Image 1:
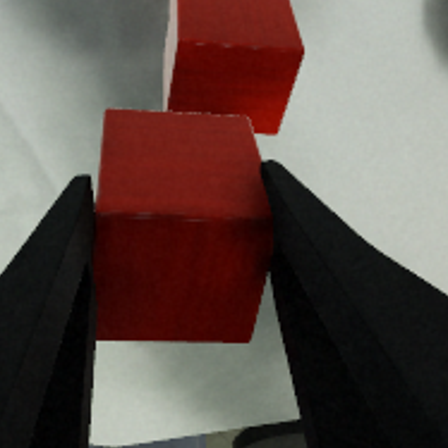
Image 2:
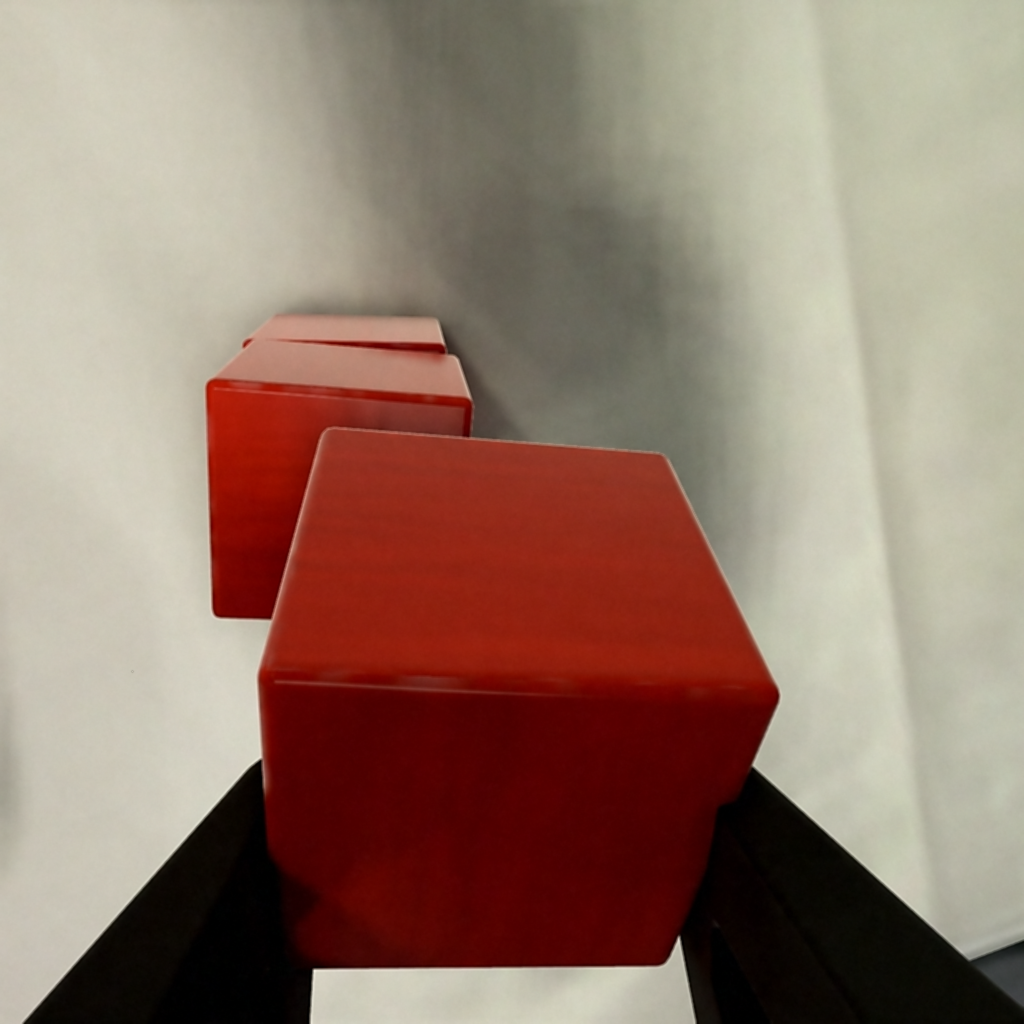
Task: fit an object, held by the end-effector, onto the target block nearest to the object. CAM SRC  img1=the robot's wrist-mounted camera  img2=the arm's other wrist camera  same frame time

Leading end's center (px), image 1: [169, 168]
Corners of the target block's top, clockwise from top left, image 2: [202, 378], [476, 398], [455, 629], [209, 622]
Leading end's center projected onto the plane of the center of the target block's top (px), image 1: [169, 96]
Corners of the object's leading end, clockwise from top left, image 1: [103, 105], [250, 114], [228, 224], [94, 218]
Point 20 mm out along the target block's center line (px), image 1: [239, 154]
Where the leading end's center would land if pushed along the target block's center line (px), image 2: [465, 497]
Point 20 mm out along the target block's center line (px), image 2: [323, 584]

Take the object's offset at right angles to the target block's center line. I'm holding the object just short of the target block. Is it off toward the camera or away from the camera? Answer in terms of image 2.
It's off toward the camera.

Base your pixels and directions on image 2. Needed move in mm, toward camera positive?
-2.3 mm
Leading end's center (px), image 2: [481, 574]

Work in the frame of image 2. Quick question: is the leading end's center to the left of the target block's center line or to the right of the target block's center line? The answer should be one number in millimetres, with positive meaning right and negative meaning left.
+15.8

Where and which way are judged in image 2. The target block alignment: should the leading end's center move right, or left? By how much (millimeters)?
15.8 mm left
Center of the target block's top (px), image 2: [338, 513]
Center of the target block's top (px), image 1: [231, 92]

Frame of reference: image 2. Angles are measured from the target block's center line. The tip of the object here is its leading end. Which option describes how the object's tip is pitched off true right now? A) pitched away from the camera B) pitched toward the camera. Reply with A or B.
B

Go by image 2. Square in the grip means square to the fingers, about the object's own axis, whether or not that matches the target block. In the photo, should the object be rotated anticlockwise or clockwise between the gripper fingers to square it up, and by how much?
It should be rotated 9.4° anticlockwise between the fingers.

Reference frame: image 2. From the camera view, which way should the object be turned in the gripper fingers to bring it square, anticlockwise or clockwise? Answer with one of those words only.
anticlockwise

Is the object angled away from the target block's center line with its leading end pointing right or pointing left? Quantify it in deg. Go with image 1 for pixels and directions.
3.8 degrees left

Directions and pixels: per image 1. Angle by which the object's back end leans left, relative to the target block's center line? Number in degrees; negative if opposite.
-3.8

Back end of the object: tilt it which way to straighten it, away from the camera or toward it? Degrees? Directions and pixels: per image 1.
Away from the camera, 11.8°
